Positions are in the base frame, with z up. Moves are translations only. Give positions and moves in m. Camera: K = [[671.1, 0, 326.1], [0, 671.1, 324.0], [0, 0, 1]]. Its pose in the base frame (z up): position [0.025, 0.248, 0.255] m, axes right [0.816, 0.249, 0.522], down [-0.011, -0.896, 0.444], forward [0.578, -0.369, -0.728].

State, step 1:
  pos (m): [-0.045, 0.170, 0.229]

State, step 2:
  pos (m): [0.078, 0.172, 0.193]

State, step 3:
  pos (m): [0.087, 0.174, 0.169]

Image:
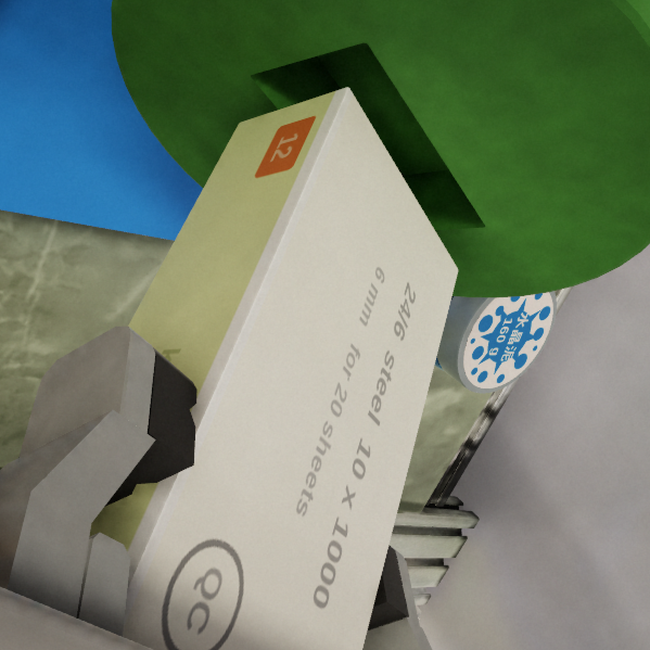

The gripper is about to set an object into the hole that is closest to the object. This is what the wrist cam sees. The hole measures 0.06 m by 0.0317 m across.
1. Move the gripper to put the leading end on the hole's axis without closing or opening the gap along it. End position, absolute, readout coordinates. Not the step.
[0.084, 0.179, 0.174]
